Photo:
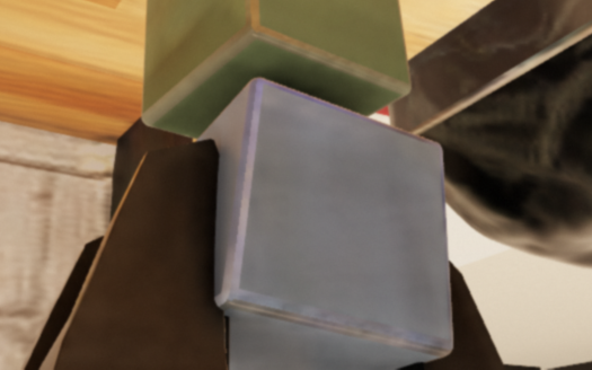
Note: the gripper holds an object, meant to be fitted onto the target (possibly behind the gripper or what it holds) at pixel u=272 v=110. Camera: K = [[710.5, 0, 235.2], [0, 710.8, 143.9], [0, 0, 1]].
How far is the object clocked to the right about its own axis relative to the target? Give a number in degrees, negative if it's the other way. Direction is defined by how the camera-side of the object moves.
-8.7
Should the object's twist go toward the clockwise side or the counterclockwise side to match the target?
clockwise
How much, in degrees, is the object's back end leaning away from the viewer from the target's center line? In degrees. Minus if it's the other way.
-6.6
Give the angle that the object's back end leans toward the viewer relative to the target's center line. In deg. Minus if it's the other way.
6.6
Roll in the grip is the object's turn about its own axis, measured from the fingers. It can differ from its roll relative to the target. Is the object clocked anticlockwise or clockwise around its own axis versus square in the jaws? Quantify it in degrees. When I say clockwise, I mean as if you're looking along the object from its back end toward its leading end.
1.0 degrees anticlockwise
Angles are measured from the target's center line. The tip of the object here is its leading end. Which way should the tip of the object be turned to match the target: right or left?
Left
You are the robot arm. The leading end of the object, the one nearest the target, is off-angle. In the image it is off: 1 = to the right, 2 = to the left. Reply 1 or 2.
1
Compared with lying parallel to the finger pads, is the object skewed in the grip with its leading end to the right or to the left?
left
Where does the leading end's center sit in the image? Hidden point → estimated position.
(295, 157)
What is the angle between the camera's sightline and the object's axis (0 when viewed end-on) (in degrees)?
58.7
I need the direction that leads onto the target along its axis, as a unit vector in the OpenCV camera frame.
[-0.03, -0.90, 0.44]
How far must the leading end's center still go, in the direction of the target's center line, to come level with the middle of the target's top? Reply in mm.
8 mm
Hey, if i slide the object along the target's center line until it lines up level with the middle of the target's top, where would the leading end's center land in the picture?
(292, 109)
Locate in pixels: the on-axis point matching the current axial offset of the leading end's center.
(275, 158)
